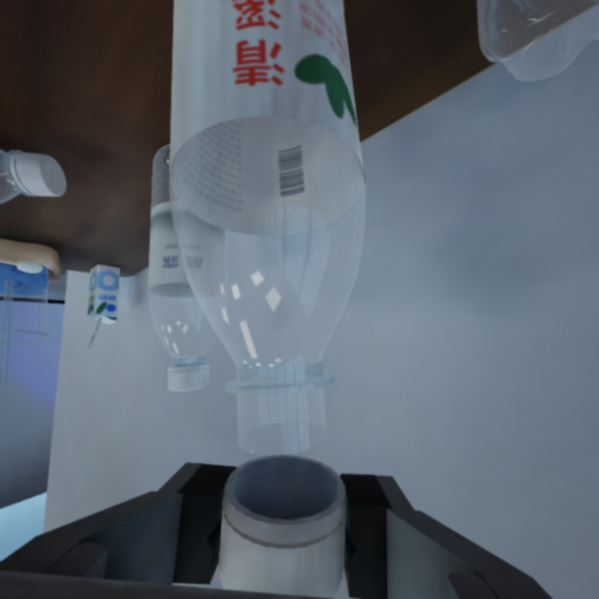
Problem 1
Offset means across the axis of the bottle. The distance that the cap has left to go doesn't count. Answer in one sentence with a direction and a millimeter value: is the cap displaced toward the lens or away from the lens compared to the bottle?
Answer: It is displaced 7.9 mm toward the lens.

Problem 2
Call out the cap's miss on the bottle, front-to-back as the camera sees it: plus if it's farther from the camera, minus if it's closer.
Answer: -7.9 mm

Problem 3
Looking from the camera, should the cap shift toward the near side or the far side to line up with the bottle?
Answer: Far side

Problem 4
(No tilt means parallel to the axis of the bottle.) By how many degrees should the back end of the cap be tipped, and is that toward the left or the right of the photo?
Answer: 7°, toward the right.
